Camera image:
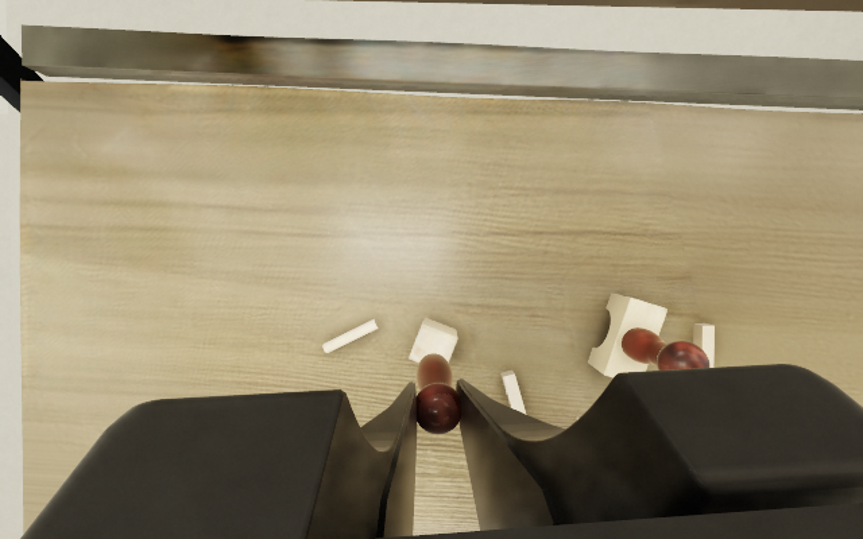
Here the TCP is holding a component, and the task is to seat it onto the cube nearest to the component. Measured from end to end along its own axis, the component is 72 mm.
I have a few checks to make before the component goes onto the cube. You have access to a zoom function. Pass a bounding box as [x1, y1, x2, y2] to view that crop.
[350, 270, 540, 460]
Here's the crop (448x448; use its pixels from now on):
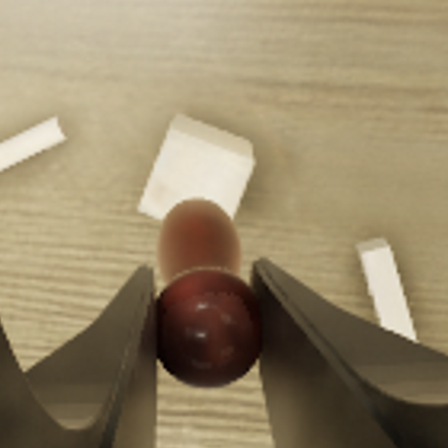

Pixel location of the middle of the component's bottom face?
(196, 233)

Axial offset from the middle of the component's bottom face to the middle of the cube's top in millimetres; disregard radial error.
Can't tell exactly from this far: roughly 47 to 74 mm. A closer look would help.

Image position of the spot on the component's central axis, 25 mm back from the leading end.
(201, 263)

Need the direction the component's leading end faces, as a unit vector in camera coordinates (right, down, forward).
[-0.03, 0.05, 1.00]

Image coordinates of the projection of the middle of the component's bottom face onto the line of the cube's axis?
(190, 260)

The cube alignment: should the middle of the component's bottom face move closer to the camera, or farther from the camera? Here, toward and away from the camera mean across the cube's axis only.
Farther

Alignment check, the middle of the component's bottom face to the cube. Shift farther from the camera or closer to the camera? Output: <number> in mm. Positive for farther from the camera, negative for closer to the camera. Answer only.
6.6

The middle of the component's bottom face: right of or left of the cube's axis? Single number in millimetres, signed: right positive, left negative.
1.0

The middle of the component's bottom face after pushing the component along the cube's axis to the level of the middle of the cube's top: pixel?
(201, 167)

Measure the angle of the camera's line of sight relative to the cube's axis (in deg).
16

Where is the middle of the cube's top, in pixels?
(196, 187)
